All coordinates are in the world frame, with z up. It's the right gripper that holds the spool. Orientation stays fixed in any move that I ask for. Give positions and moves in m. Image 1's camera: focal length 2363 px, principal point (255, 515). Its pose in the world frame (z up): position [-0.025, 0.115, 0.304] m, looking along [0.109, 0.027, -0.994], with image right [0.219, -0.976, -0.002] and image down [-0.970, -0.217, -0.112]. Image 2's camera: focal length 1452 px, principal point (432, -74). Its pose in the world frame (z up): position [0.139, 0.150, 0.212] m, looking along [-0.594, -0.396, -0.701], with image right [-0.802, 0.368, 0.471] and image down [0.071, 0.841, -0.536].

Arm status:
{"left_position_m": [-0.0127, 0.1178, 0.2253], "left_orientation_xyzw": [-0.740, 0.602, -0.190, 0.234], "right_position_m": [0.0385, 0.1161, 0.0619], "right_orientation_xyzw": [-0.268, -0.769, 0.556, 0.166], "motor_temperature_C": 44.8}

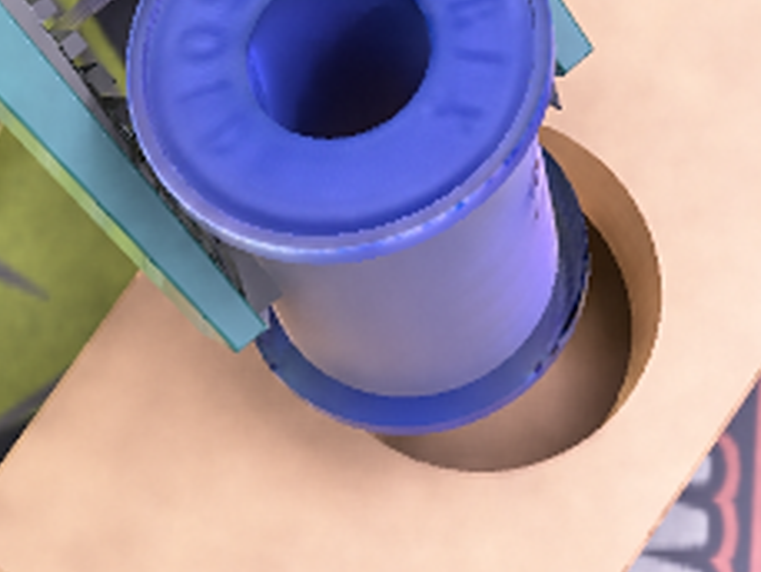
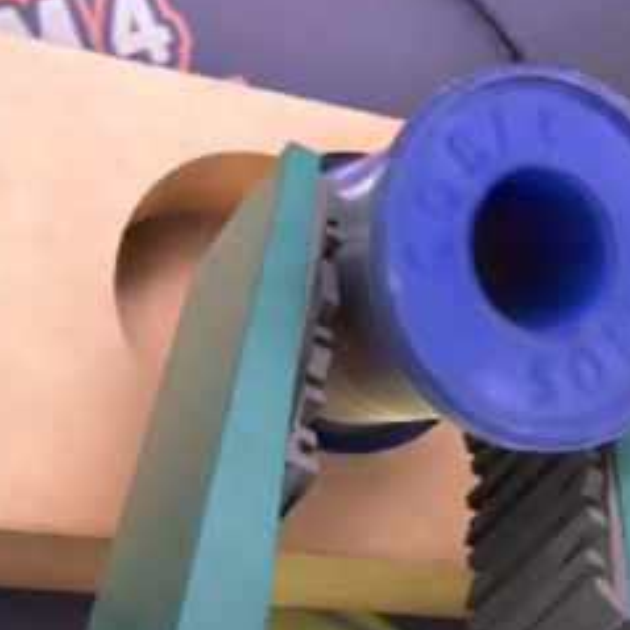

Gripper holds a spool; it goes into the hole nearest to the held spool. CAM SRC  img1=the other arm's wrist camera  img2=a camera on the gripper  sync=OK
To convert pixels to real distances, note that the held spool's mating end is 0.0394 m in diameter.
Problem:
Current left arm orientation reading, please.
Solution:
[-0.740, 0.602, -0.190, 0.234]
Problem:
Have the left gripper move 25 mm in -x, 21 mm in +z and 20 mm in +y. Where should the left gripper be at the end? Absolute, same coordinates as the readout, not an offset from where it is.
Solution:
[-0.0377, 0.1378, 0.2463]
